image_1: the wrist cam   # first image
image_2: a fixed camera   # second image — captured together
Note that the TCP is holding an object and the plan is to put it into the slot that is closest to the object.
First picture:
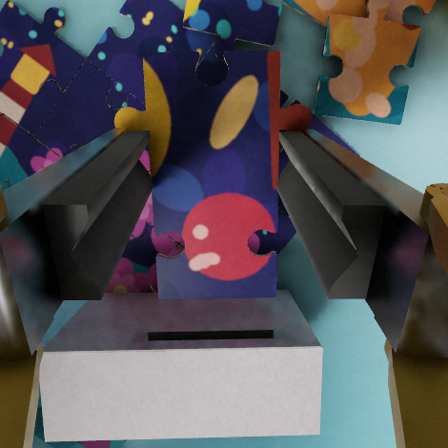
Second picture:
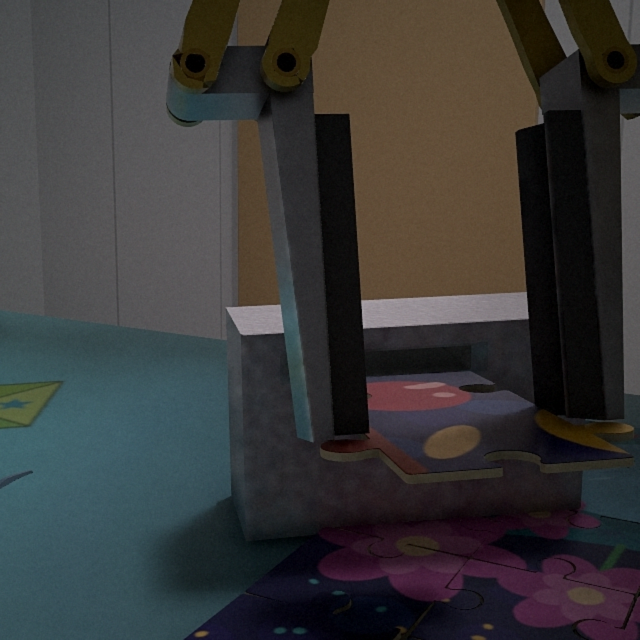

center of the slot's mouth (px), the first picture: [210, 335]
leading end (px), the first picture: [217, 297]
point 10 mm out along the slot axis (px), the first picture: [210, 311]
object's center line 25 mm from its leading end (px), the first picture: [216, 236]
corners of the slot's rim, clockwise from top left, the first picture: [147, 332], [273, 329], [276, 338], [144, 340]
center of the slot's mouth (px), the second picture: [386, 362]
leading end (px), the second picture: [390, 379]
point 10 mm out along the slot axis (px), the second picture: [395, 372]
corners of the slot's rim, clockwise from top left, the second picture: [297, 355], [471, 345], [470, 369], [298, 381]
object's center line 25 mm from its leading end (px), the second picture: [419, 398]
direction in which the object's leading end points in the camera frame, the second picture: [-0.21, -0.14, 0.97]
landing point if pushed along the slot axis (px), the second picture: [376, 364]
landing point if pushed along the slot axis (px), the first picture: [217, 334]
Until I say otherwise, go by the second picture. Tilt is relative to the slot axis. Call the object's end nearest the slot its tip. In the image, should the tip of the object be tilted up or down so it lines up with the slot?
up
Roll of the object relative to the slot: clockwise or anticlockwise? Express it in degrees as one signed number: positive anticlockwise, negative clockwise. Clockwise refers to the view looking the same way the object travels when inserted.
-1
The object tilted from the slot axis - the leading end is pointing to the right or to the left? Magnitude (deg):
1° left
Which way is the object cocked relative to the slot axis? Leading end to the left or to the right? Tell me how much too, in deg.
1° left
